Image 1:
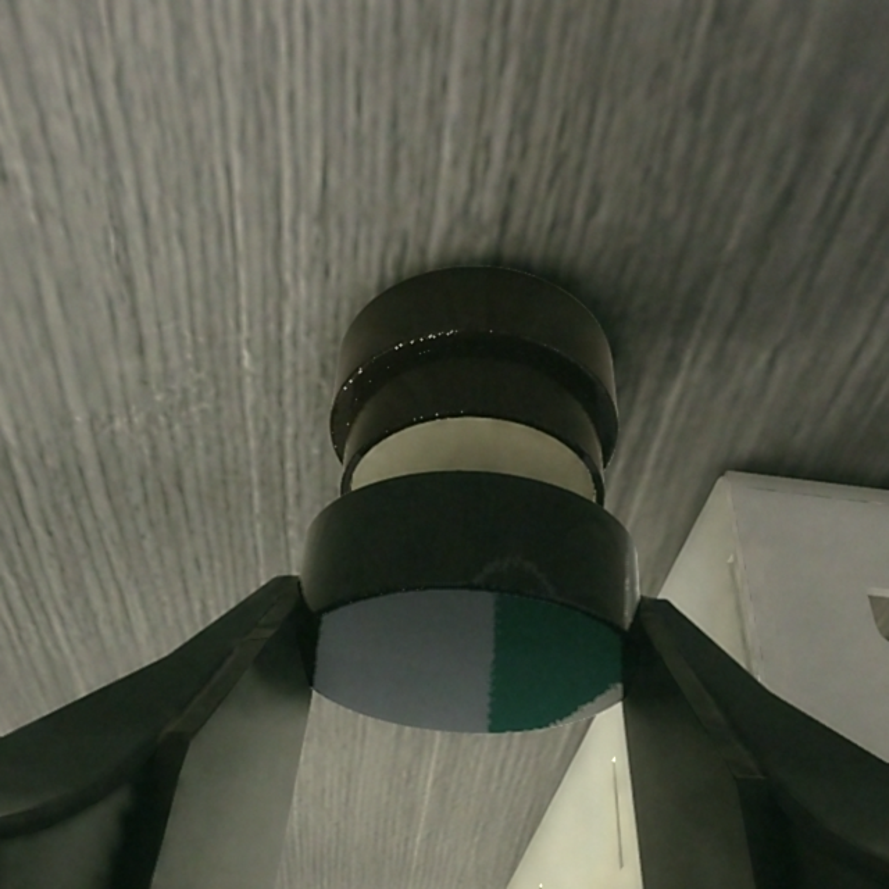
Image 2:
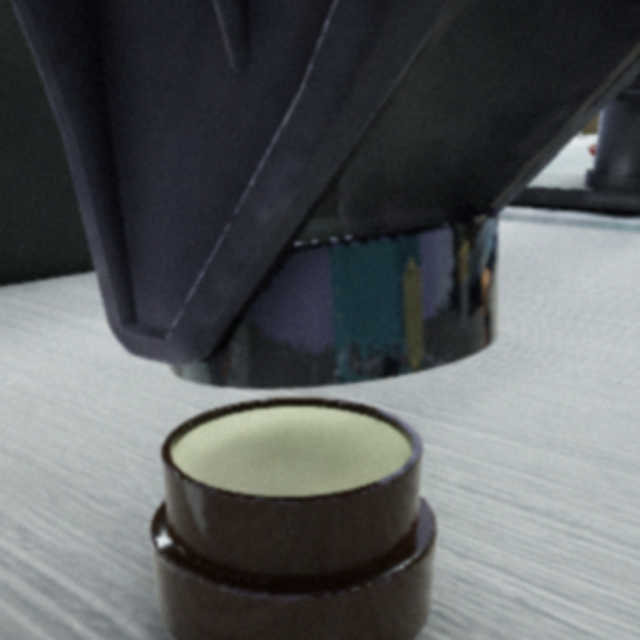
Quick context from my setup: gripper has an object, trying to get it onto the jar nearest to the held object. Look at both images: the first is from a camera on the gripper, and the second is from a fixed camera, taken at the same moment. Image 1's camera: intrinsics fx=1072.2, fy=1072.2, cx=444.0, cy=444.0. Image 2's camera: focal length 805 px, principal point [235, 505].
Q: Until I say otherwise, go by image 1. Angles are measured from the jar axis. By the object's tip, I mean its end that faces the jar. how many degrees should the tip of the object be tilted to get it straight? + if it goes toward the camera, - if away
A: -6.8°
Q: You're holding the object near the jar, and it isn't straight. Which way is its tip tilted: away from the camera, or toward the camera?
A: toward
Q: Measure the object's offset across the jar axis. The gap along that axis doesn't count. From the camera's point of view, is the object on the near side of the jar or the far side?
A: The near side.
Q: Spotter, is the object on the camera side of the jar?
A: Yes
